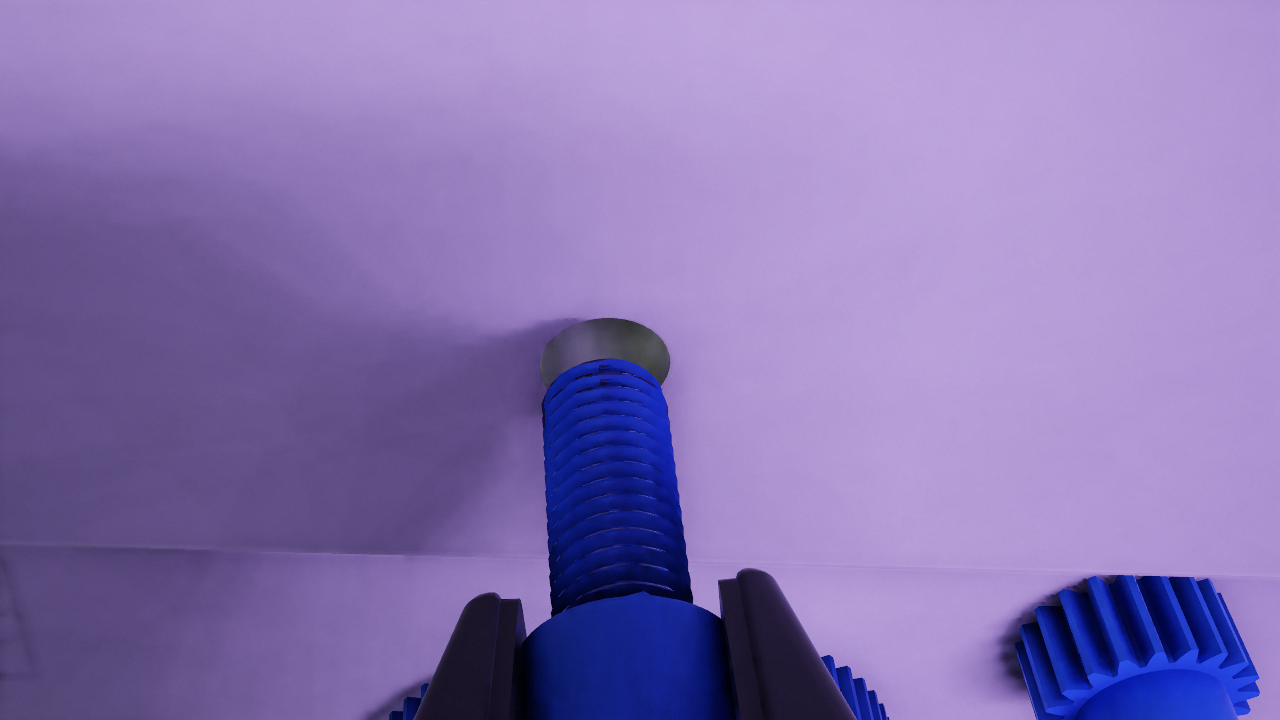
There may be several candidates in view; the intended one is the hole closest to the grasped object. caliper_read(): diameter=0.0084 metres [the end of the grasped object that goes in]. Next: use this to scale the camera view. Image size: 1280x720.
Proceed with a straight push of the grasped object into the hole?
Not yet. Move the grasped object 1.9 mm further from the camera. Then guide it straight in.
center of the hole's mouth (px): [604, 367]
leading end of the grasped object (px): [604, 403]
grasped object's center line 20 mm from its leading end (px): [627, 657]
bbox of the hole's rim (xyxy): [540, 320, 669, 410]
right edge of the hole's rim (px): [669, 361]
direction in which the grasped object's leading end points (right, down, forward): [-0.08, -0.69, 0.72]
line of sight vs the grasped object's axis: 46°
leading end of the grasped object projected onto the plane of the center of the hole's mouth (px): [599, 348]
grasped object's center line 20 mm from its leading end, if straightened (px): [625, 660]
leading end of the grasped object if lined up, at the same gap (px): [609, 422]
